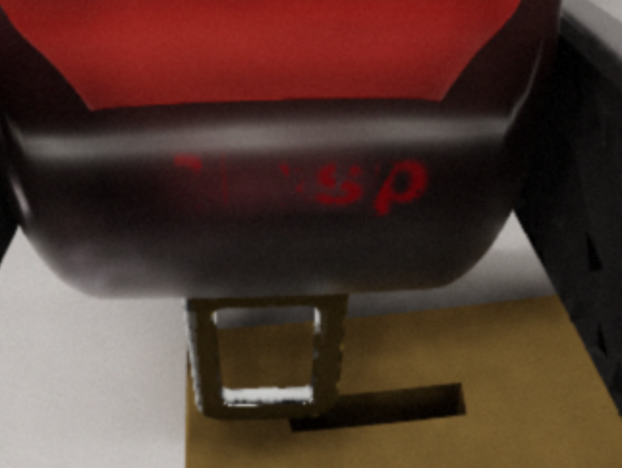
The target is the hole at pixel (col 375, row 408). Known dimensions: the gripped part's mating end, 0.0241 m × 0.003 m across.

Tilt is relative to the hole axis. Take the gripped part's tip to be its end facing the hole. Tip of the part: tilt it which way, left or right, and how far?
6° to the right

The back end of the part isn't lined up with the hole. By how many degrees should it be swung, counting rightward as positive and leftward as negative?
-6°

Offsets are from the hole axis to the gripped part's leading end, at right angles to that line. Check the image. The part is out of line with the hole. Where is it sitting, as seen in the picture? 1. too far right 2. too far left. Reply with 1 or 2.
2

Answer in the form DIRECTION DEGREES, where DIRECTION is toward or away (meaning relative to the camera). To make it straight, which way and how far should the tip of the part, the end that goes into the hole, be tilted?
away 2
